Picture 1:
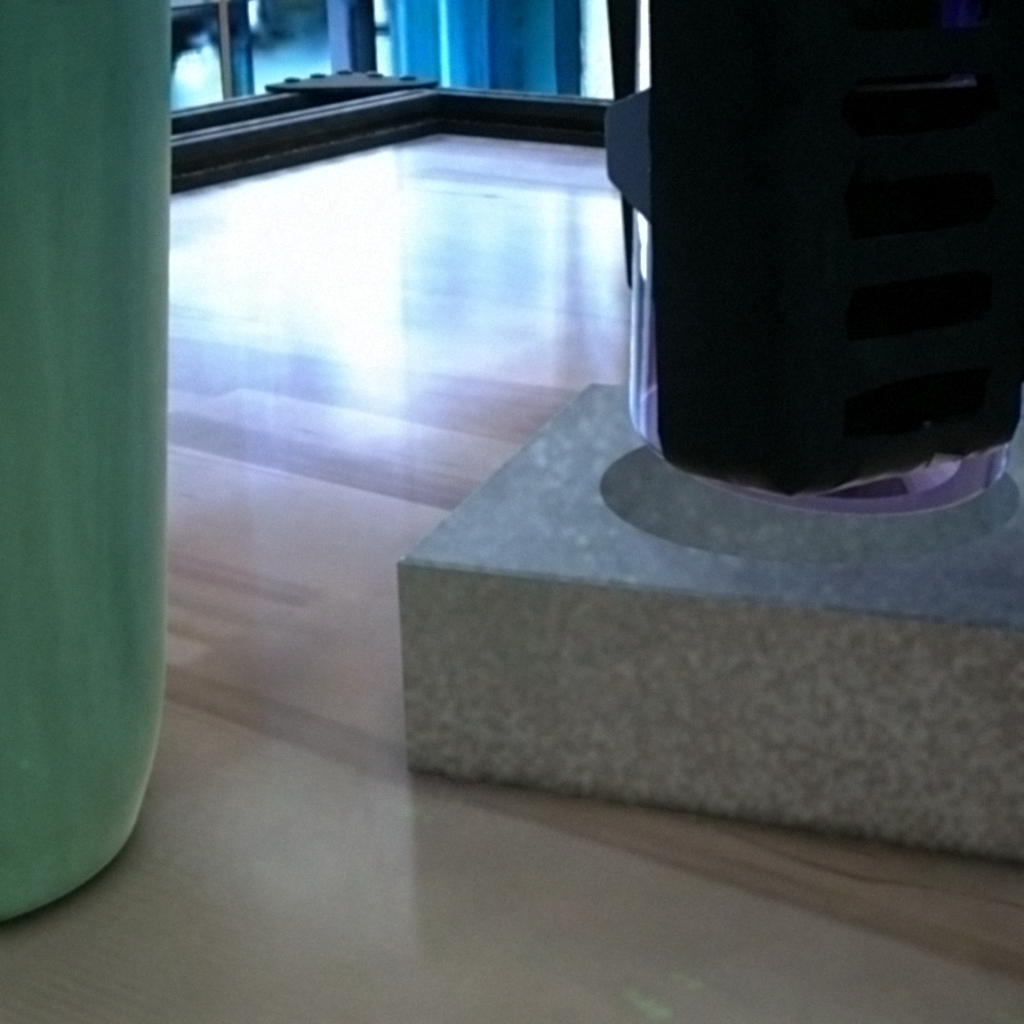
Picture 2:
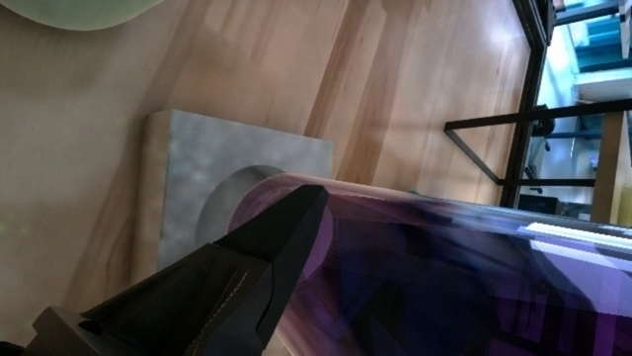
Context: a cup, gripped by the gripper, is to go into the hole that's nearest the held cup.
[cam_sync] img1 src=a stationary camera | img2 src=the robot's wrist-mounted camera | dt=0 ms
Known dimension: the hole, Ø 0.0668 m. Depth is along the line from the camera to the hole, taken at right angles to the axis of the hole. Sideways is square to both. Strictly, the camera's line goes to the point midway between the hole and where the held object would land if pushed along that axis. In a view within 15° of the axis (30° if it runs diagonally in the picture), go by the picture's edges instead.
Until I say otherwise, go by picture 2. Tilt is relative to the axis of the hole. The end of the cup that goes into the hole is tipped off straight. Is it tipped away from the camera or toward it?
away

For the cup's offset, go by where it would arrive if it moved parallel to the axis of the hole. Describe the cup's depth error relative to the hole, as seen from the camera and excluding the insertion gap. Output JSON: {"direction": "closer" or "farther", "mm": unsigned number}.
{"direction": "farther", "mm": 8.5}

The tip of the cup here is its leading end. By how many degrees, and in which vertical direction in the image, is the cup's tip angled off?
8° up

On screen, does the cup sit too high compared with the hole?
Yes

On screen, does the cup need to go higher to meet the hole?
No
